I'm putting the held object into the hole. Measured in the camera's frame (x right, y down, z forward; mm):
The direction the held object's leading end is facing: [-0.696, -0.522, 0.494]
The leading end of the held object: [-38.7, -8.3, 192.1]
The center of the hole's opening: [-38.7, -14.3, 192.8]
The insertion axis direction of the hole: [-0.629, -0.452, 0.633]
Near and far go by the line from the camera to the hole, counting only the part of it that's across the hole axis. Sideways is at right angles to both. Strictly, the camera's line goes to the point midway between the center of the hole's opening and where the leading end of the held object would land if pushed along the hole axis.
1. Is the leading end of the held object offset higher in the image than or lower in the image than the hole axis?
lower
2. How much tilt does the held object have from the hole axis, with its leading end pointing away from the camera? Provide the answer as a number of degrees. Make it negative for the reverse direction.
-10
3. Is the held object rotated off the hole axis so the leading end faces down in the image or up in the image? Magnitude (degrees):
0°
